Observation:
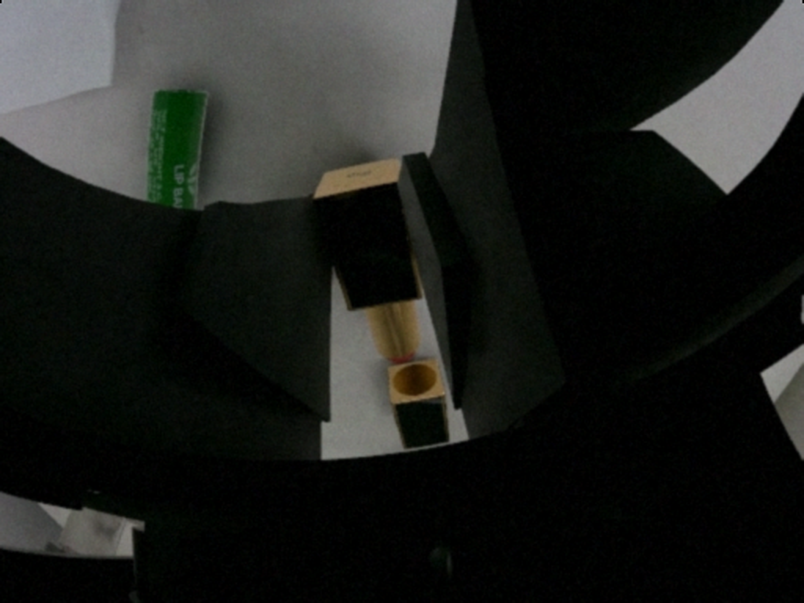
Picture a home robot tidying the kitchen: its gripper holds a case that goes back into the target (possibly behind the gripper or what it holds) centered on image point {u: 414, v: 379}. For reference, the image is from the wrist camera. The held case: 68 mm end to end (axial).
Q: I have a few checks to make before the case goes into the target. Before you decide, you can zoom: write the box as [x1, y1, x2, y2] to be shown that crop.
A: [270, 180, 560, 470]
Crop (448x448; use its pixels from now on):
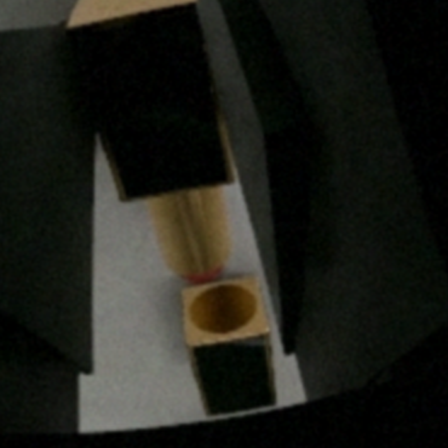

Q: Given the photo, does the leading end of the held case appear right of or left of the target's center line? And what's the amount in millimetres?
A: left, 3.4 mm

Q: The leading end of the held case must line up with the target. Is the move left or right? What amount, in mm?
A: right, 3.4 mm

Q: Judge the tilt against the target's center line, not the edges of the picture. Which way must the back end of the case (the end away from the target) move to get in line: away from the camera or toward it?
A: Away from the camera

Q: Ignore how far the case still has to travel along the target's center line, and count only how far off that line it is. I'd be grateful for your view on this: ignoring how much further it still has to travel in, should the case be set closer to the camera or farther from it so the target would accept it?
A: farther

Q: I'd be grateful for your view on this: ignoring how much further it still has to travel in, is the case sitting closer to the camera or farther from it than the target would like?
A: closer

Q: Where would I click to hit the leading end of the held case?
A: (200, 264)

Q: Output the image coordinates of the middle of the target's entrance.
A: (222, 308)

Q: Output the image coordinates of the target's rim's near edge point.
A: (228, 332)

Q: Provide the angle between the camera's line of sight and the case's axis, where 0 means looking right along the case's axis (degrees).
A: 44.2°

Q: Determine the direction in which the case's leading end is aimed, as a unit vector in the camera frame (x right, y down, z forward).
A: [0.16, 0.77, 0.61]

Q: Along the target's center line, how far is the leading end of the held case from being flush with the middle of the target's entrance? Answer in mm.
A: 22.8 mm

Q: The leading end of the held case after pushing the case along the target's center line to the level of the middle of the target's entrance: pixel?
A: (214, 326)
